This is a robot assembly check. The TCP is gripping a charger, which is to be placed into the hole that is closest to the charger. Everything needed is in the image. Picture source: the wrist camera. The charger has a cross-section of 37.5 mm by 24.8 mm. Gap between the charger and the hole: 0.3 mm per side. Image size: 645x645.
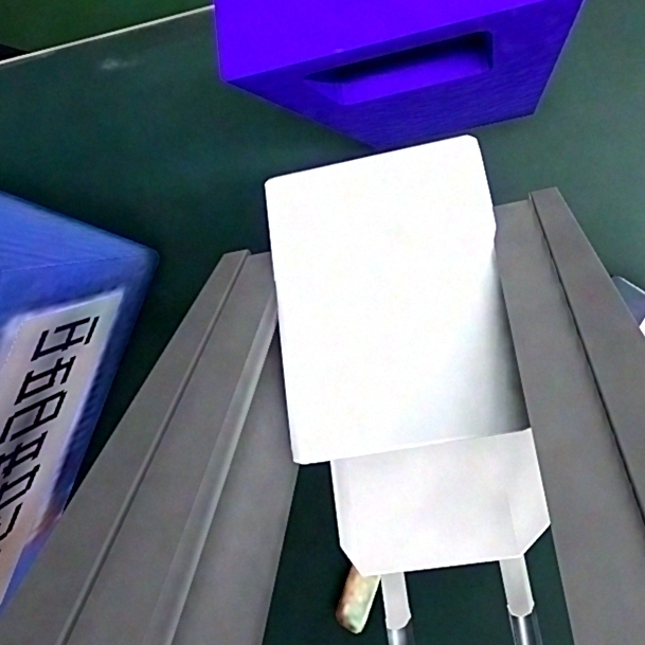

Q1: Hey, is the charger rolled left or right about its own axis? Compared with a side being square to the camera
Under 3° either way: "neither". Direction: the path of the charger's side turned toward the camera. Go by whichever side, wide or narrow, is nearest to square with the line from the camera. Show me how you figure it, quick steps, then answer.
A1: Across its leading end, its midline runs from [292, 183] to [477, 142]
Square to the camera, that would run from [283, 181] to [475, 146]
So it's rolled about 14° left
Answer: Left

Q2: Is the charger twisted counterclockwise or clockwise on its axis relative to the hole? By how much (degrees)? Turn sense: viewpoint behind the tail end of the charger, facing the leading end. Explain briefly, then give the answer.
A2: Across its leading end, its midline runs from [292, 183] to [477, 142]
Matched to the hole, that would run from [292, 183] to [477, 142]
So it's rolled about 0°
Answer: 0°

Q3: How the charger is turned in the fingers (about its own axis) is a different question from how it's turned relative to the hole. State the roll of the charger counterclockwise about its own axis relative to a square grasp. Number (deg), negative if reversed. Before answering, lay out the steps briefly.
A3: Across its leading end, its midline runs from [292, 183] to [477, 142]
Square in the fingers, that would run from [291, 183] to [477, 142]
So it's rolled about 0°
Answer: 0

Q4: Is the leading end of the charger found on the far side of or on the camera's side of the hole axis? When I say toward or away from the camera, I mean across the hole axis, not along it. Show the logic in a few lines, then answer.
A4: Leading end at [382, 163], hole at [405, 73]
Gap along the axis ≈ 18.7 mm
Pushed straight in, it lands at [366, 73]
Its miss has a component of 6.6 px towards the camera
Scale that way ≈ 1.62 px/mm
Offset = 6.6 / 1.62 = 4.1 mm
Answer: Camera's side

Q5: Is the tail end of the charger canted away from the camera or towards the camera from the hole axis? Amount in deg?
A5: 0°

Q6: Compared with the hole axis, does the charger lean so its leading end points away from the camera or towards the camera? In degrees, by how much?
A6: 0°

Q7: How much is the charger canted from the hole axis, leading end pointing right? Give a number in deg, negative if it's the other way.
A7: 0
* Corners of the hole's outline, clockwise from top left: [295, 77], [492, 28], [493, 70], [342, 106]
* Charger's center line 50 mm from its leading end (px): [432, 459]
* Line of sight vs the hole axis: 71°
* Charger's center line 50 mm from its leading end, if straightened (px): [434, 457]
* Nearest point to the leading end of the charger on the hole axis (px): [422, 158]
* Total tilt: 0°
